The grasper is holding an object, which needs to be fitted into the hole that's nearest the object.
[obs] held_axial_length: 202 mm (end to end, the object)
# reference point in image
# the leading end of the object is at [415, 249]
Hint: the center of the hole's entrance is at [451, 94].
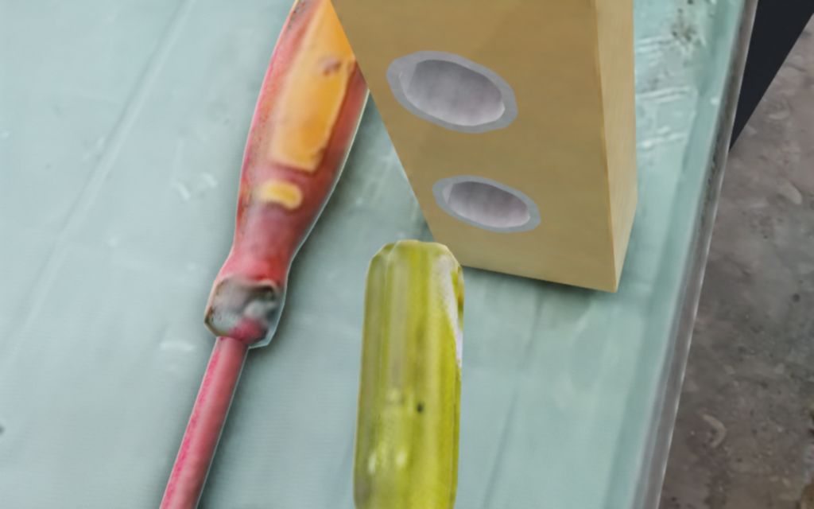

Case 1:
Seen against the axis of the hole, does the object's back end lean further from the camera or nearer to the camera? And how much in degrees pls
Further, 5°
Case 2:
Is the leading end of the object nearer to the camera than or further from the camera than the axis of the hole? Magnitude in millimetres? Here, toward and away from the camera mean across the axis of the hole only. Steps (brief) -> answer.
Leading end at [415, 249], hole at [451, 94]
Gap along the axis ≈ 30.6 mm
Pushed straight in, it lands at [458, 120]
Its miss has a component of 22.7 px further from the camera
Scale that way ≈ 2.61 px/mm
Offset = 22.7 / 2.61 = 8.7 mm
Final answer: Further, 8.7 mm
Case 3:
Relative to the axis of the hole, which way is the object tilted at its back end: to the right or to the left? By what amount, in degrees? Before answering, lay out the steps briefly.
Leading end at [415, 249]
30 mm back along its center line: [409, 404]
If it were straight, that would be at [368, 393]
The difference has a component of 42.7 px to the right
At about 5.41 px/mm, that's 42.7 / 5.41 = 7.9 mm
Its back end leans asin(7.9 / 30) = 15° that way, so its leading end points to the left
Final answer: Right, 15°
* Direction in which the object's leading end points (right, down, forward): [0.04, -0.96, 0.28]
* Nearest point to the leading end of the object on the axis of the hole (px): [406, 227]
